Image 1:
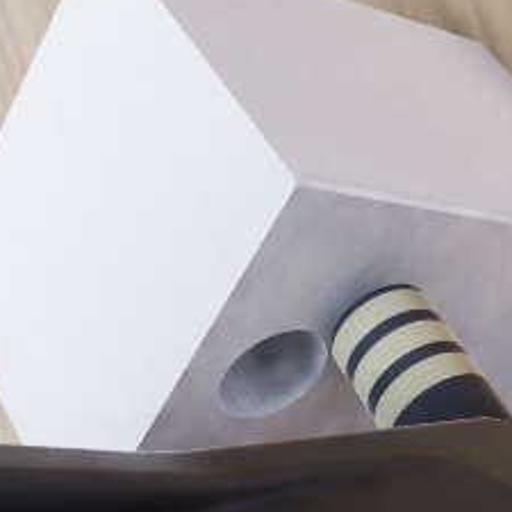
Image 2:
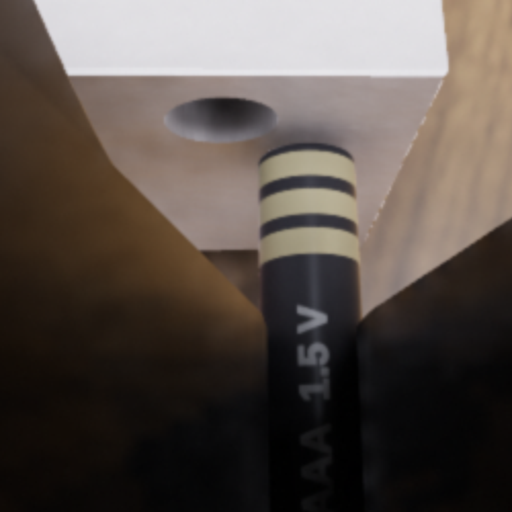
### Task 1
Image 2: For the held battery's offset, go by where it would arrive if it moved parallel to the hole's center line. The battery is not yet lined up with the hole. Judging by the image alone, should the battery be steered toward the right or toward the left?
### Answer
Toward the left
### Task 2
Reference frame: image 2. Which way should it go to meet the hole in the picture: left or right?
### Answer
Left
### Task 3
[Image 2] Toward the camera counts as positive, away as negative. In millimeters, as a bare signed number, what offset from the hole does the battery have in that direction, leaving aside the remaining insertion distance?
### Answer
-6.3
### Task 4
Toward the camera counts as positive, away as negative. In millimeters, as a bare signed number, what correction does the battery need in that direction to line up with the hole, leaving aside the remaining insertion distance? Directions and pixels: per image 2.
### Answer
6.3
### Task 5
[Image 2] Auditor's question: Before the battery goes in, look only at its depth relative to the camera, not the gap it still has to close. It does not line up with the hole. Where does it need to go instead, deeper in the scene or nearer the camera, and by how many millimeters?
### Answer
Nearer the camera, 6.3 mm
